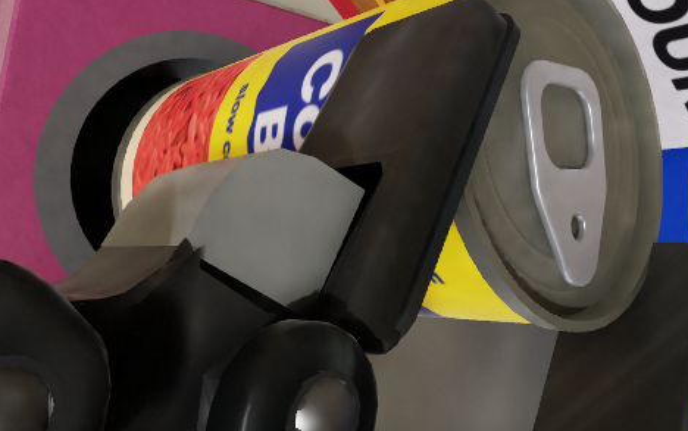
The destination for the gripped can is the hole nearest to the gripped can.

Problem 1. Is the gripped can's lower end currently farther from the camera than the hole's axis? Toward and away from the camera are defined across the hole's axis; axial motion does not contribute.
Yes
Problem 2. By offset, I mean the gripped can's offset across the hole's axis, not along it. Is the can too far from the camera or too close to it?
Too far from the camera, by 5.1 mm.
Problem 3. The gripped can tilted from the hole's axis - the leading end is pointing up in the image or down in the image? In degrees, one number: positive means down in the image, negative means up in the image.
+1
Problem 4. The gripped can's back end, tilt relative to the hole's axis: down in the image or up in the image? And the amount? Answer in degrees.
1 deg up
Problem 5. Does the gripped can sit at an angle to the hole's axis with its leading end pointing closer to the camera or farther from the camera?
Closer
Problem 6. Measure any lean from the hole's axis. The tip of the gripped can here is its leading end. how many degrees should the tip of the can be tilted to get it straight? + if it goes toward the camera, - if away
-5°
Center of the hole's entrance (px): [201, 173]
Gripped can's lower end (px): [231, 186]
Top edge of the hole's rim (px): [189, 57]
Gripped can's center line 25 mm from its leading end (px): [295, 176]
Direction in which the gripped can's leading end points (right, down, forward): [-0.74, 0.15, 0.66]
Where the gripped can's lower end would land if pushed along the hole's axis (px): [224, 187]
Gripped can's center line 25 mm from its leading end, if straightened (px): [286, 180]
